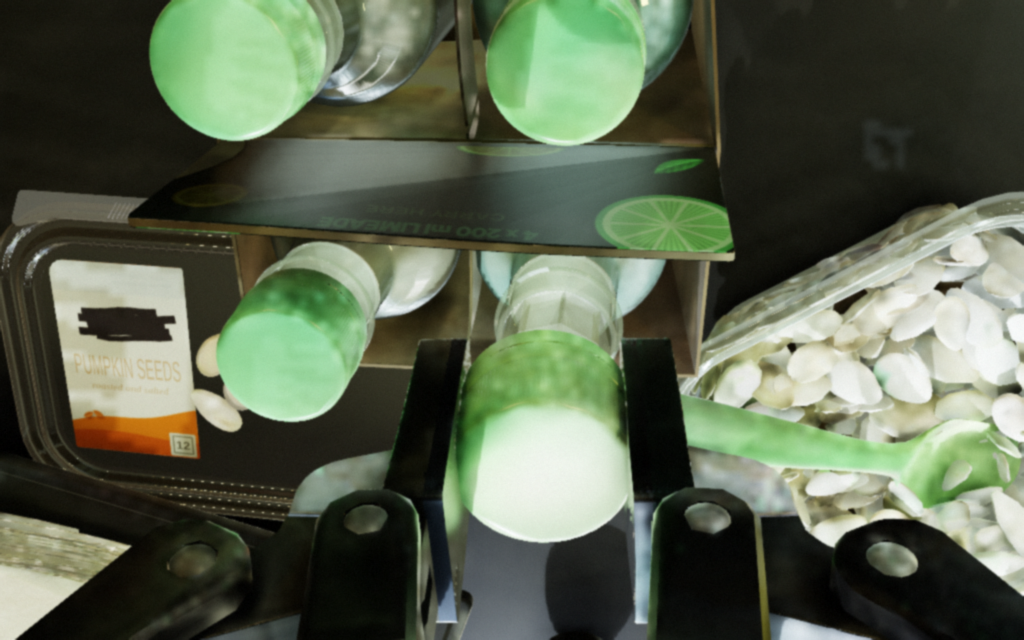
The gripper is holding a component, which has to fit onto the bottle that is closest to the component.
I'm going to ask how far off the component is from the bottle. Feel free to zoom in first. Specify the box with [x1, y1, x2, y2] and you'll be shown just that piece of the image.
[270, 70, 800, 600]
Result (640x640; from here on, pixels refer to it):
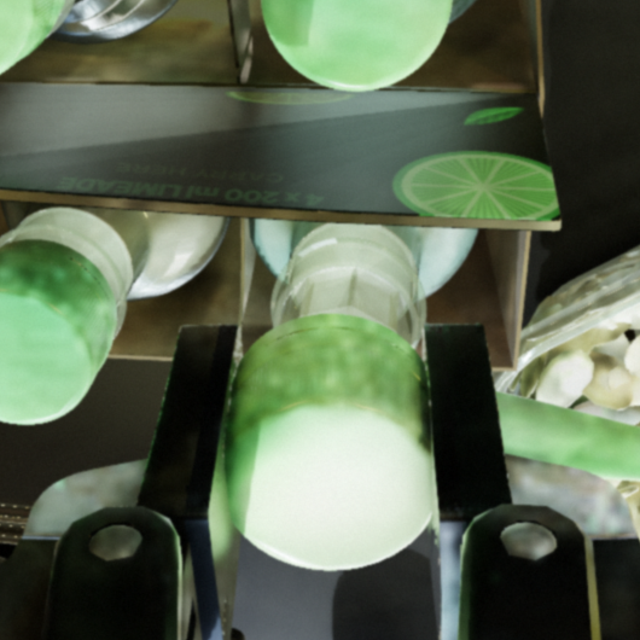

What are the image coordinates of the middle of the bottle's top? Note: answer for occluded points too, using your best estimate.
(341, 365)

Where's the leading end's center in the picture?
(331, 399)

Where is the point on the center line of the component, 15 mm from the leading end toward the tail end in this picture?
(329, 475)

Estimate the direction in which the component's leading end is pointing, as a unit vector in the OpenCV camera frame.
[0.04, -0.50, 0.86]

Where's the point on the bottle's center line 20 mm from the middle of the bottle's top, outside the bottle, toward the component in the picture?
(332, 436)

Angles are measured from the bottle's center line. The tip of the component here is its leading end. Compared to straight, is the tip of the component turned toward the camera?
Yes

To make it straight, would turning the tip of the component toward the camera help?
No

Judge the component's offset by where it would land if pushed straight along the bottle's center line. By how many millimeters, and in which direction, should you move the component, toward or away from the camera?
13 mm away from the camera

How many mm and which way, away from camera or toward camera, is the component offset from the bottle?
13 mm toward the camera.

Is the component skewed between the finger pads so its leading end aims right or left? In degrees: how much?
0°

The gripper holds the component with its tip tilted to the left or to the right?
The tip is tilted to the left.
